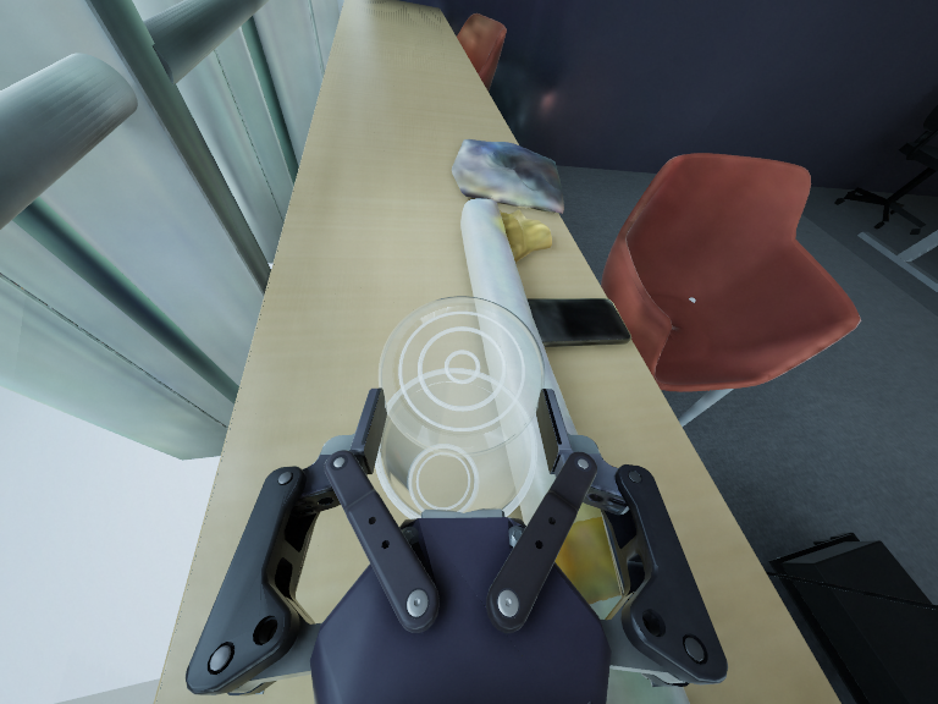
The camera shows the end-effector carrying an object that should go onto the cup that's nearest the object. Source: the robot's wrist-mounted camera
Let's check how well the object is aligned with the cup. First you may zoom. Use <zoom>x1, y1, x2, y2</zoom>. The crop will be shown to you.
<zoom>310, 250, 700, 640</zoom>
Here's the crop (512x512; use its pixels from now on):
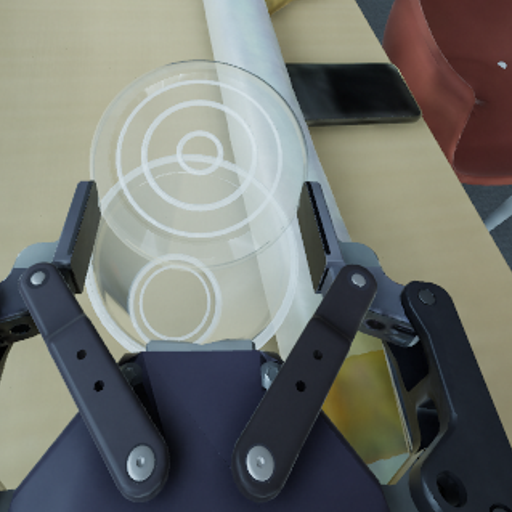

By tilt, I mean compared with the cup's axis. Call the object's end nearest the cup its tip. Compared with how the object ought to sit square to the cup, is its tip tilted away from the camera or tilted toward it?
Away from the camera

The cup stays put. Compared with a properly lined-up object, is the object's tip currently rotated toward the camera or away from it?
The tip is rotated 14° away from the camera.

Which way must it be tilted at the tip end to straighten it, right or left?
left

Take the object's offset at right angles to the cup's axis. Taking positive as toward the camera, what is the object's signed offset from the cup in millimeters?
-34 mm

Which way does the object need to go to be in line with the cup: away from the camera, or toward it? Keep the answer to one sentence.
It needs to go toward the camera.
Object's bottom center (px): (199, 158)
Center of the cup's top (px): (195, 245)
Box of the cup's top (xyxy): [82, 152, 299, 369]
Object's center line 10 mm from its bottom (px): (199, 150)
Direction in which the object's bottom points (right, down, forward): [-0.03, 0.37, 0.93]
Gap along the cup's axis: 15 mm
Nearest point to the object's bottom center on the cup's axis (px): (199, 233)
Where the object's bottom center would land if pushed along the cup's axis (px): (195, 173)
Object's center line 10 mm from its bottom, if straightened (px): (202, 146)
